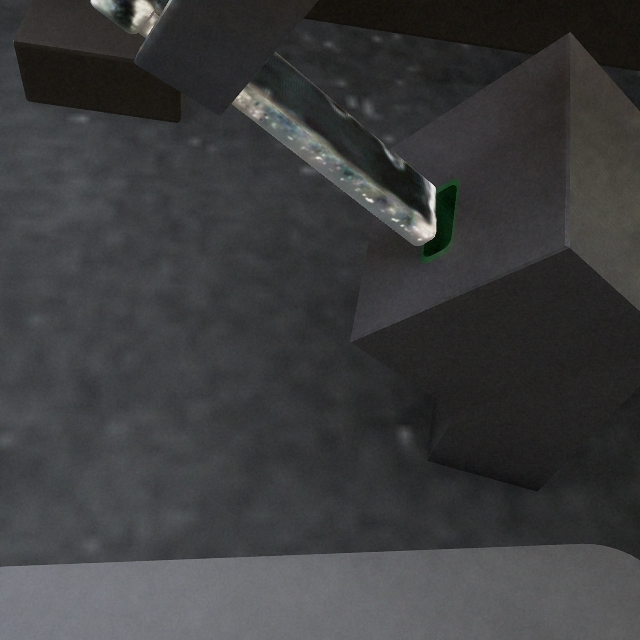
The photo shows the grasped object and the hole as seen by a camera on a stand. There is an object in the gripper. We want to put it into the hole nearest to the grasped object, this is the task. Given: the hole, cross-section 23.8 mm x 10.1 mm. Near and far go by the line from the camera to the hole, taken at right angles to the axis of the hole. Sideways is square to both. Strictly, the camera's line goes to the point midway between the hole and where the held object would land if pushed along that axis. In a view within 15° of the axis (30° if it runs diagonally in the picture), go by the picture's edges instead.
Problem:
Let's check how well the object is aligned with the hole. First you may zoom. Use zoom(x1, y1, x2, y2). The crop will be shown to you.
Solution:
zoom(230, 0, 570, 340)
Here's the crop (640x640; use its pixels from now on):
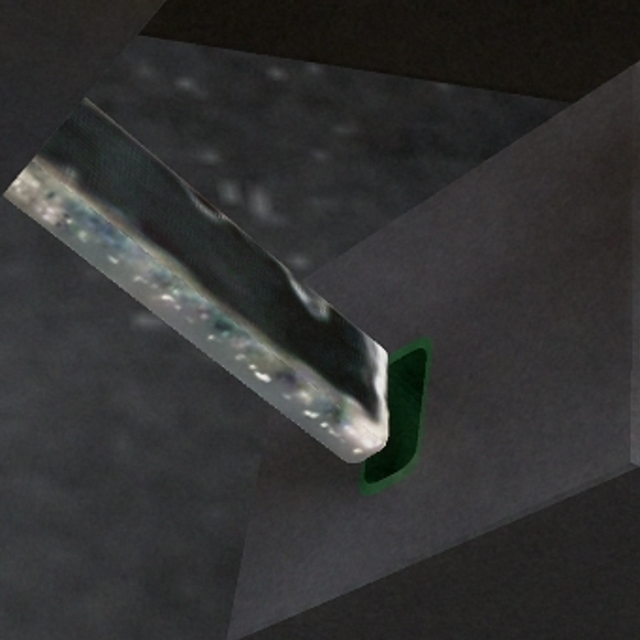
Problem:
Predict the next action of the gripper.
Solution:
Roll the object 8 degrees clockwise, as seen from its rear end. Move the object 1.6 mm toward the top of the picture and 1.3 mm to the near side. Then guide it straight in.
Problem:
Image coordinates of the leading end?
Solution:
(375,412)
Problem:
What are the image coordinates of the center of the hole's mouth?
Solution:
(395,414)
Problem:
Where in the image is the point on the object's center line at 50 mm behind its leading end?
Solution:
(120,205)
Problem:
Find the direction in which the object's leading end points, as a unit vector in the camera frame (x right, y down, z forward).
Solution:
[0.74, 0.48, 0.46]
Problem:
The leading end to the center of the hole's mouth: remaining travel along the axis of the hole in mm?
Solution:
2.2 mm
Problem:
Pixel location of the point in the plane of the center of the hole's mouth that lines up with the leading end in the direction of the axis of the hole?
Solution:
(385,420)
